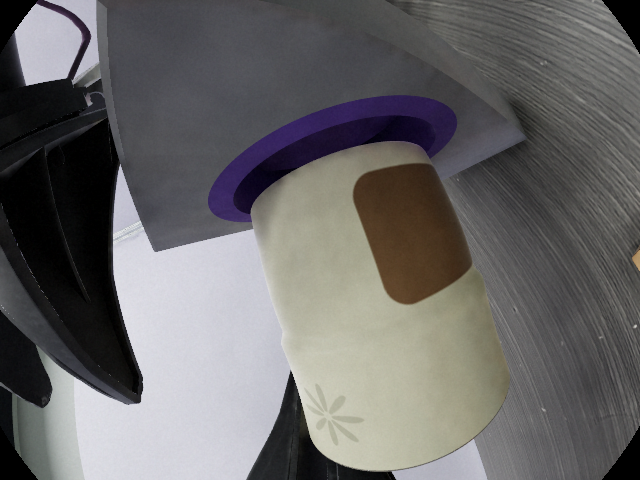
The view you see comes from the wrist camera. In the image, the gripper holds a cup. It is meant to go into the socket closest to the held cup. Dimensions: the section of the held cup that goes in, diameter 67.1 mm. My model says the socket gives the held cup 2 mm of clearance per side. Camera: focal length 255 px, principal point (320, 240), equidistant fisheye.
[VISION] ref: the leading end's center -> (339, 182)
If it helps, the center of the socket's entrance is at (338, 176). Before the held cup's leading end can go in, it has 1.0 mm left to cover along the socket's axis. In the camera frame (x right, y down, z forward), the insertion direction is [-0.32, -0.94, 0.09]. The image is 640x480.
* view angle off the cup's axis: 74°
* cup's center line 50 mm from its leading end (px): (383, 318)
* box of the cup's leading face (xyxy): [253, 136, 421, 214]
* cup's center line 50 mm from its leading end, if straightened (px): (385, 317)
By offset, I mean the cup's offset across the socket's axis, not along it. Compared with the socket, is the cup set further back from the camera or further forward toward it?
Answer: Further back
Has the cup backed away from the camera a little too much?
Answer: Yes
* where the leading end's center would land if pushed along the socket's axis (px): (338, 180)
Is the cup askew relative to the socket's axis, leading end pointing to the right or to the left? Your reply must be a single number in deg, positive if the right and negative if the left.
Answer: 1
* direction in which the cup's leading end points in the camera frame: [-0.31, -0.95, 0.09]
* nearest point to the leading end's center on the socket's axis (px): (339, 179)
